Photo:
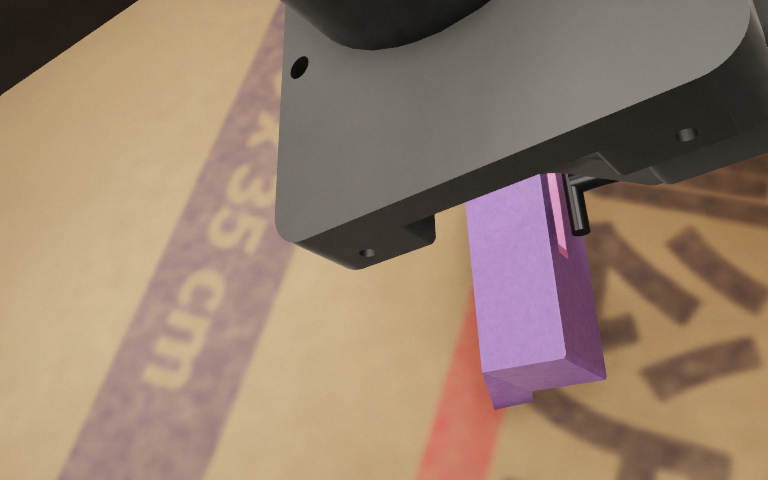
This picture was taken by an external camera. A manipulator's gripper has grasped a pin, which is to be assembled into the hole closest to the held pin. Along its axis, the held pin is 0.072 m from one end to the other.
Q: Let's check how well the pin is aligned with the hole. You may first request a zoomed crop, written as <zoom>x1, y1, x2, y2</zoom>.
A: <zoom>430, 80, 650, 300</zoom>
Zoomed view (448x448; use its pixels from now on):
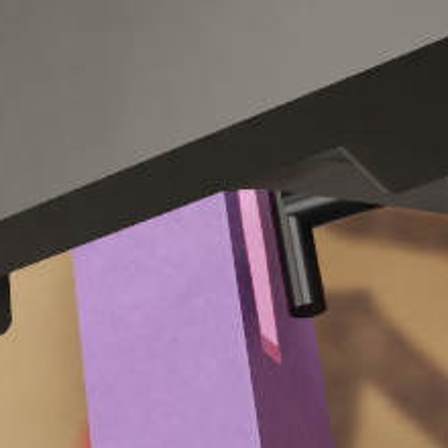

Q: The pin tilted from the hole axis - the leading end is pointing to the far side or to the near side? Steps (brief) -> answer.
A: Leading end at (271, 216)
10 mm back along its center line: (348, 193)
If it were straight, that would be at (347, 193)
The difference has a component of 0.7 px to the far side
At about 1.66 px/mm, that's 0.7 / 1.66 = 0.4 mm
Its back end leans asin(0.4 / 10) = 2° that way, so its leading end points to the near side
So: Near side

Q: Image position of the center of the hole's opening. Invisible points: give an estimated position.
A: (253, 235)

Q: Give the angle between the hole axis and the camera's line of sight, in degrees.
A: 75°

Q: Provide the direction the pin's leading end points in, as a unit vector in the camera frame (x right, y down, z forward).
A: [-0.86, 0.25, 0.45]

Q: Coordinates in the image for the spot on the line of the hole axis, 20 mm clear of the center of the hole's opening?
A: (408, 191)

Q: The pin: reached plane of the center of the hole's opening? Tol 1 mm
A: No

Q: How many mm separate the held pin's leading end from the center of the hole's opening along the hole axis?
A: 3.2 mm

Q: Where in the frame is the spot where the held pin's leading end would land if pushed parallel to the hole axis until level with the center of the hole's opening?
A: (247, 223)
